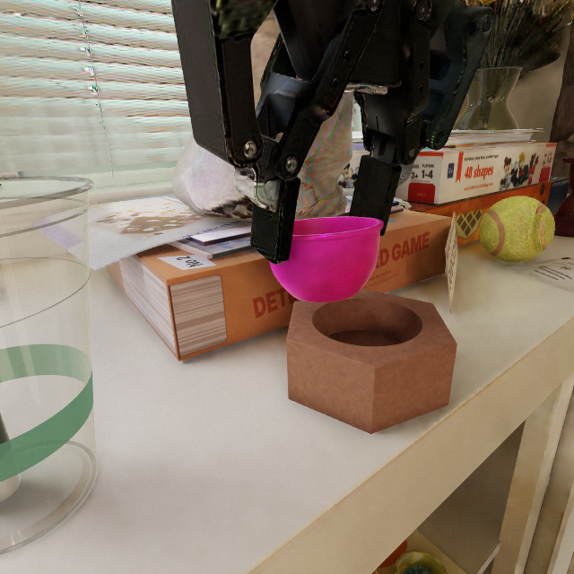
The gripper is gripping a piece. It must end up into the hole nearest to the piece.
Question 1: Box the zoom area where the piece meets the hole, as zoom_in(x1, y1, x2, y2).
zoom_in(190, 80, 520, 410)
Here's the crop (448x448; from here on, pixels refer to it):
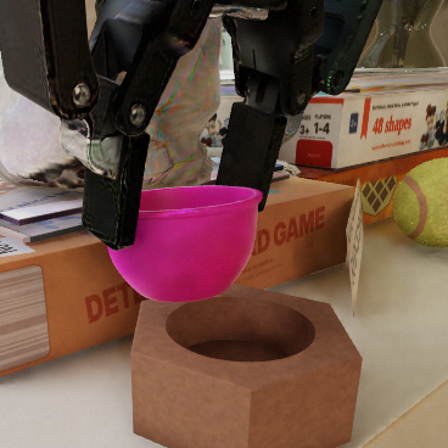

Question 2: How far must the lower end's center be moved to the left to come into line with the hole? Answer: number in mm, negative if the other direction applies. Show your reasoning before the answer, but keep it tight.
Lower end at (183, 288), hole at (238, 325)
Gap along the axis ≈ 14.2 mm
Pushed straight in, it lands at (182, 322)
Its miss has a component of 55.8 px to the left
Scale that way ≈ 2.63 px/mm
Offset = 55.8 / 2.63 = 21.2 mm
Answer: -21.2

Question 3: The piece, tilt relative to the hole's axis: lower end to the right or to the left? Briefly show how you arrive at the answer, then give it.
Lower end at (183, 288)
30 mm back along its center line: (178, 209)
If it were straight, that would be at (183, 210)
The difference has a component of 5.4 px to the left
At about 2.78 px/mm, that's 5.4 / 2.78 = 1.9 mm
Its top leans asin(1.9 / 30) = 4° that way, so its lower end points to the right
Answer: Right

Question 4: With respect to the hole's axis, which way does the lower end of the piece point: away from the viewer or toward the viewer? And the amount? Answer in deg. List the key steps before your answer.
If it were straight, the piece would be seen about 68° from end-on
It's seen about 72° from end-on
Its top leans 72 - 68 = 4° away from the viewer, so its lower end points toward the viewer
Answer: Toward, 4 degrees

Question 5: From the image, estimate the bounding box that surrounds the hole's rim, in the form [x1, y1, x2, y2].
[165, 296, 315, 362]

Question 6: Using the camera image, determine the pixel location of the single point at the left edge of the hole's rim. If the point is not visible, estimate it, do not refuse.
(165, 322)

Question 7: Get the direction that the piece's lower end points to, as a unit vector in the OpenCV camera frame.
[0.08, 0.96, 0.28]

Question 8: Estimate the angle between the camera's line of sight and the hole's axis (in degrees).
64 degrees
